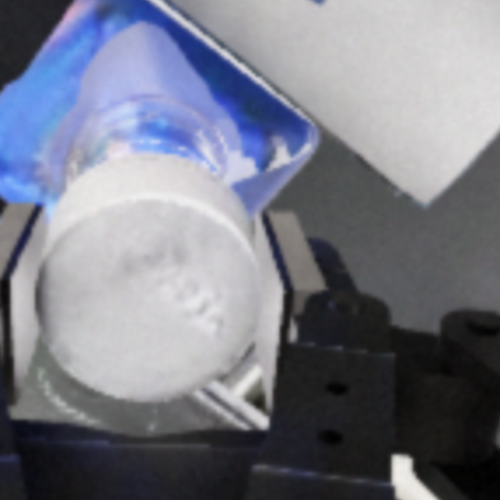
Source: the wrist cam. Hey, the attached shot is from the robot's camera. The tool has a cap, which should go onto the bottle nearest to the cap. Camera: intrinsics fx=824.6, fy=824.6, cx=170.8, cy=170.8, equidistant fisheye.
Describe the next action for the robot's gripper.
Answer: Shift the cap 3.1 mm nearer to the camera. Then slide it straight on.

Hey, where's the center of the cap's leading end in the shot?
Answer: x=149, y=252

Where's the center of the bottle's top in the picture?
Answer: x=150, y=214

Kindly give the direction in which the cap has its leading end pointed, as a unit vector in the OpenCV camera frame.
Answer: [-0.02, -0.30, 0.95]

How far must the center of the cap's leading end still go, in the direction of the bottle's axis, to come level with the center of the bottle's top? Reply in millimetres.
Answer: 13.3 mm

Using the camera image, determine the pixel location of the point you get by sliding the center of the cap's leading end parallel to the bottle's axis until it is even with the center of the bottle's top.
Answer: x=149, y=228

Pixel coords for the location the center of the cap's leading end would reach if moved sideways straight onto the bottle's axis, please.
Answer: x=150, y=237

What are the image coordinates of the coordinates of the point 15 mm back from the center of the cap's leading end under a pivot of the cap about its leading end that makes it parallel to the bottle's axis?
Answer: x=149, y=284
